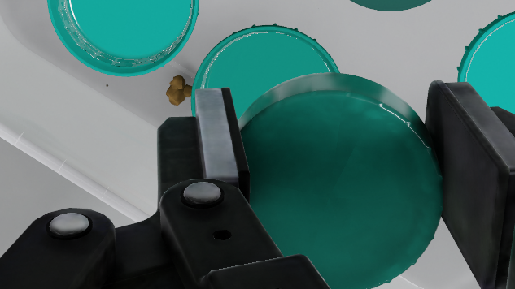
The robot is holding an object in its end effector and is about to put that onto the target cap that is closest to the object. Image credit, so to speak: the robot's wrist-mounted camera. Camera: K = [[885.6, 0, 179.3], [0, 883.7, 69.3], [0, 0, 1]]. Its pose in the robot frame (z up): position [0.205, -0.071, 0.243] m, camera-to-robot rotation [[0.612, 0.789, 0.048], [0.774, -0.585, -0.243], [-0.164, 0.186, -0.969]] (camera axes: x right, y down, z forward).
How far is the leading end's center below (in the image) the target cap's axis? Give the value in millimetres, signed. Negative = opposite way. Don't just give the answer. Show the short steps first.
Leading end at [329, 175], target cap at [266, 102]
Gap along the axis ≈ 60.1 mm
Pushed straight on, it lands at [329, 105]
Its miss has a component of 1.0 px toward the bottom of the picture
Scale that way ≈ 3.73 px/mm
Offset = 1.0 / 3.73 = 0.3 mm
Answer: 0.3
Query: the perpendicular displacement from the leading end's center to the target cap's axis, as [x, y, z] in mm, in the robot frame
[-10.3, -12.6, 0.0]
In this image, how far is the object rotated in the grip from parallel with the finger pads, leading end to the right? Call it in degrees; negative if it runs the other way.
11
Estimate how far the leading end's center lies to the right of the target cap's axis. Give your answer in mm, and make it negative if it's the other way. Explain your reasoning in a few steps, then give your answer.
Leading end at [329, 175], target cap at [266, 102]
Gap along the axis ≈ 60.1 mm
Pushed straight on, it lands at [329, 105]
Its miss has a component of 63.0 px to the right
Scale that way ≈ 3.86 px/mm
Offset = 63.0 / 3.86 = 16.3 mm
Answer: 16.3
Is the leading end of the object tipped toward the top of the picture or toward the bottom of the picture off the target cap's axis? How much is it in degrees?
5° up
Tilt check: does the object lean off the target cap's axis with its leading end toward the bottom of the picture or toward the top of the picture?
Up
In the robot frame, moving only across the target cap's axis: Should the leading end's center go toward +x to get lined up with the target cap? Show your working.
Move to the right ≈ -16.3 mm, along [0.62, 0.78, 0.00]
Move toward the bottom of the picture ≈ -0.3 mm, along [0.78, -0.62, 0.00]
x: -16.3 × 0.62 + -0.3 × 0.78 = -10.3 mm
Answer: No
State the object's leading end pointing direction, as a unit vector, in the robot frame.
[-0.07, 0.05, -1.00]
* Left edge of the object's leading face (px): [221, 170]
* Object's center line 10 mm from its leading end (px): [329, 196]
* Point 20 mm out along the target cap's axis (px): [260, 120]
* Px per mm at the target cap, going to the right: 3.8
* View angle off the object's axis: 22°
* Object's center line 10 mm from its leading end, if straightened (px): [329, 191]
